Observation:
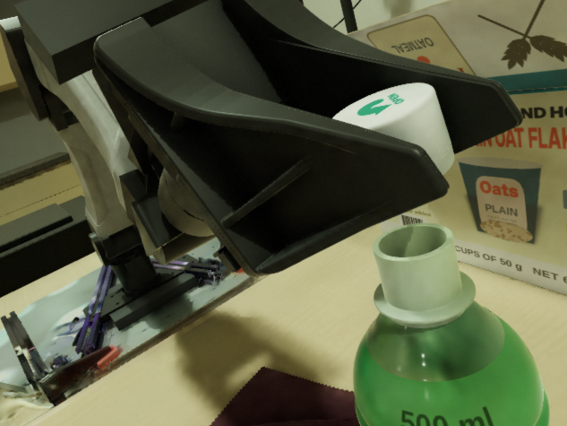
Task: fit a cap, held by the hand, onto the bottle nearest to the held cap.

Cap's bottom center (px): (398, 171)
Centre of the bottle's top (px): (411, 240)
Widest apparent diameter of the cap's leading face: 112 px
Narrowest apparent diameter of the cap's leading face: 46 px
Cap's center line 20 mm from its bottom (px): (377, 108)
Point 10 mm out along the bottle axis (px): (405, 212)
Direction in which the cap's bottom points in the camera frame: [0.41, 0.80, 0.43]
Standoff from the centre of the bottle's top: 25 mm
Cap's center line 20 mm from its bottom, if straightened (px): (384, 103)
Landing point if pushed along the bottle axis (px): (413, 246)
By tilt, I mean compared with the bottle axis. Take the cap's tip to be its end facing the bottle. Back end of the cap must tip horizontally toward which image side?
Right
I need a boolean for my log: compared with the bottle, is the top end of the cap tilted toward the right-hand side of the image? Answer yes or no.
no
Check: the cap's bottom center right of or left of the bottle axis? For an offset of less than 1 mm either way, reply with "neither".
neither
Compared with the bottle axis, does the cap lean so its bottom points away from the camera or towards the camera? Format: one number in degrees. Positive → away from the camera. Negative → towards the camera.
7
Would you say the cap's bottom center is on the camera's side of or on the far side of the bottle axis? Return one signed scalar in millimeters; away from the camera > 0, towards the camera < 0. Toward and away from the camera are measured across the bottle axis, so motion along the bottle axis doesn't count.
-5
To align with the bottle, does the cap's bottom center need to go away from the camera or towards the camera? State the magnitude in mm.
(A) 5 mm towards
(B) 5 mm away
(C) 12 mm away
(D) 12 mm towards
B
